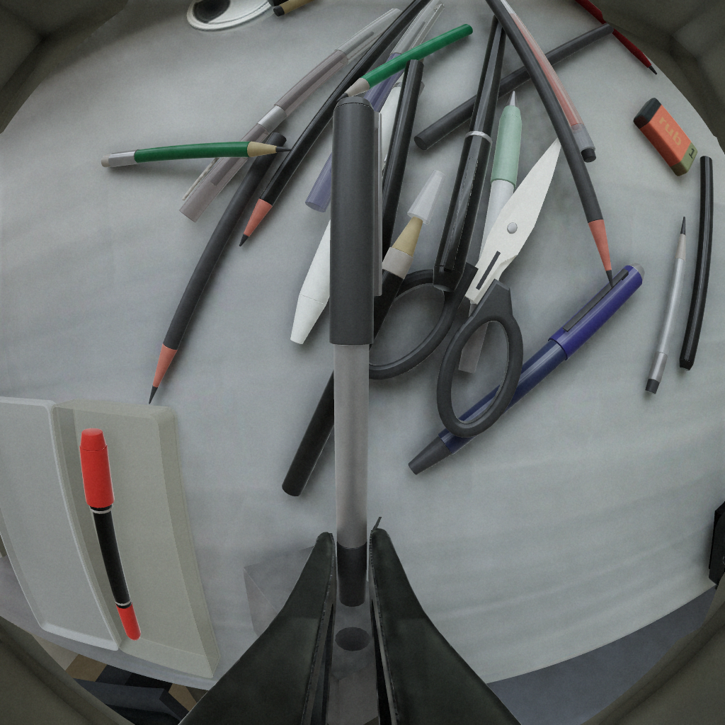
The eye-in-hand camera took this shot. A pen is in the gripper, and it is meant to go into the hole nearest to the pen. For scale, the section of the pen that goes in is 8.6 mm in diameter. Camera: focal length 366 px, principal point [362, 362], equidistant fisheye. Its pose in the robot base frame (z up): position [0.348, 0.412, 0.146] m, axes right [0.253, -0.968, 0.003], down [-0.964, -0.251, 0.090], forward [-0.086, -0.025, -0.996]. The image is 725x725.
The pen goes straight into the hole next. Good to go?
No. Tilt the pen's tail end 3° away from the camera, pivoting on its leading end. Move the pen 3.9 mm toward the camera. Then slide it straight in.
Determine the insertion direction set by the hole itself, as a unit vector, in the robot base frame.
[-0.97, -0.23, 0.00]
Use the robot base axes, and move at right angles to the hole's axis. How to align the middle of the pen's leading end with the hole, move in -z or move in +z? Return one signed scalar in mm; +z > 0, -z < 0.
3.9
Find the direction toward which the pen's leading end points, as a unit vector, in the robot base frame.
[-0.97, -0.25, -0.06]
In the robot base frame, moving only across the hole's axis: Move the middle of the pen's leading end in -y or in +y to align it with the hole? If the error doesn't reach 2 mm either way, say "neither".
neither
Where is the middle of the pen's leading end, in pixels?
[352, 597]
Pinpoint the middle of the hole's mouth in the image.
[352, 638]
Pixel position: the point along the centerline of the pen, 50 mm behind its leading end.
[351, 454]
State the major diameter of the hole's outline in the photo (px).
35 px
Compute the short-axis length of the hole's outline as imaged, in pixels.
24 px
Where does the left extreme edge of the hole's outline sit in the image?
[334, 638]
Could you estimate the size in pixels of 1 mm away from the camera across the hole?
2.1
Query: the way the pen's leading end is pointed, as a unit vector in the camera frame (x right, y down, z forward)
[-0.01, 0.99, 0.15]
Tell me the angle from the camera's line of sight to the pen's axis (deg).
45°
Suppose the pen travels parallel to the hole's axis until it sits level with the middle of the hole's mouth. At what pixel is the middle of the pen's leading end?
[352, 630]
